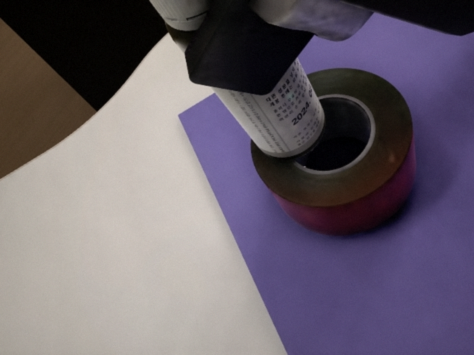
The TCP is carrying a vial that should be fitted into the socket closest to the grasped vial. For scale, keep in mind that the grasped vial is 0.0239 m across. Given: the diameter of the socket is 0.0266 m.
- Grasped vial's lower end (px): [291, 129]
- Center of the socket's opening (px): [327, 132]
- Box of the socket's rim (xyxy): [286, 97, 369, 170]
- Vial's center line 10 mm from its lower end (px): [281, 113]
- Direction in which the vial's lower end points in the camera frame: [0.39, 0.40, 0.83]
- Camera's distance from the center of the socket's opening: 16.9 cm
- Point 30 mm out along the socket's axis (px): [304, 75]
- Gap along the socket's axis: 1.8 mm
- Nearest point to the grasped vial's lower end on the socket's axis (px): [326, 129]
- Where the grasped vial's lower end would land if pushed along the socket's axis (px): [292, 132]
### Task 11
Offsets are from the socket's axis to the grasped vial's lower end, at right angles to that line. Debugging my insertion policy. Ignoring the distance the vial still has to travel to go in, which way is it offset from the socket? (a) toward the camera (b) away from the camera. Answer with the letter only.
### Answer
b
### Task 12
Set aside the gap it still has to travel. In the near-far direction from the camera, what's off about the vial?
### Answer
It's too far from the camera.
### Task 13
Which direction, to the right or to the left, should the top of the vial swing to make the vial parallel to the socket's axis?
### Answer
Right
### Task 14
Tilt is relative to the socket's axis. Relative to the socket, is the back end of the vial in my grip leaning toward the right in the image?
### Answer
No
